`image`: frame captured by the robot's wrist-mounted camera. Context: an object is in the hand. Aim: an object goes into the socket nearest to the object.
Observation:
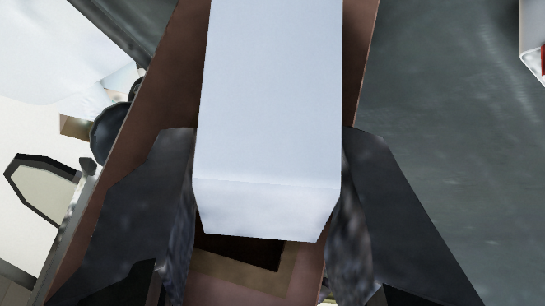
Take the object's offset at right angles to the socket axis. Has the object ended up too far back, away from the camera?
Yes
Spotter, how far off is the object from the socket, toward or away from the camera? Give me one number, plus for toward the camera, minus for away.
-2 mm
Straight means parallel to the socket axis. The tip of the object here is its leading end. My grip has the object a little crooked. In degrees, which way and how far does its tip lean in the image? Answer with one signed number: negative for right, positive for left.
-2°
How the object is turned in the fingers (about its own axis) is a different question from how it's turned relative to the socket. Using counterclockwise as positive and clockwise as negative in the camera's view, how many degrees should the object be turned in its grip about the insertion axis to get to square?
+3°
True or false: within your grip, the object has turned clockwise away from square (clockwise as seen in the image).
True
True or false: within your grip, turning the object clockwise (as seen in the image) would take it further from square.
True
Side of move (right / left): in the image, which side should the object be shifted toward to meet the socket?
Left
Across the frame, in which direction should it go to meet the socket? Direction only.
left
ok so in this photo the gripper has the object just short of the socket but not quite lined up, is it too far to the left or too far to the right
too far to the right
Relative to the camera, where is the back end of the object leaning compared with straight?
Toward the camera
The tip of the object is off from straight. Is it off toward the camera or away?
away
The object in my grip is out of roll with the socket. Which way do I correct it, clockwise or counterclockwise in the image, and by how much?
Clockwise, by 11°.
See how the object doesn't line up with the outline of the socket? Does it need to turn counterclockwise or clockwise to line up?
clockwise
